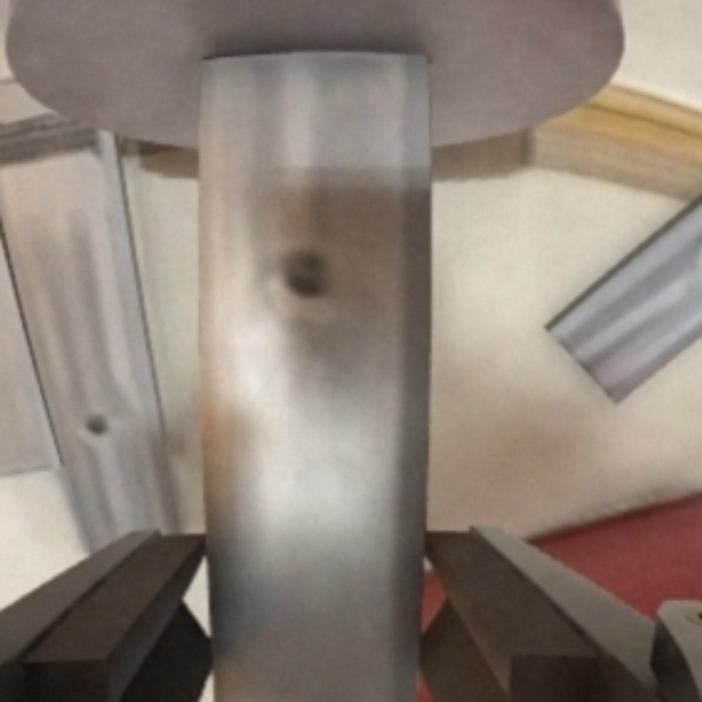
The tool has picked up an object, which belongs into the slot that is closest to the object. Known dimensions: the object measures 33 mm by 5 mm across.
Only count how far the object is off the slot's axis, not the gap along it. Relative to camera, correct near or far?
Far
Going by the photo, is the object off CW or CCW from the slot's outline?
It's off 2.9° CCW.
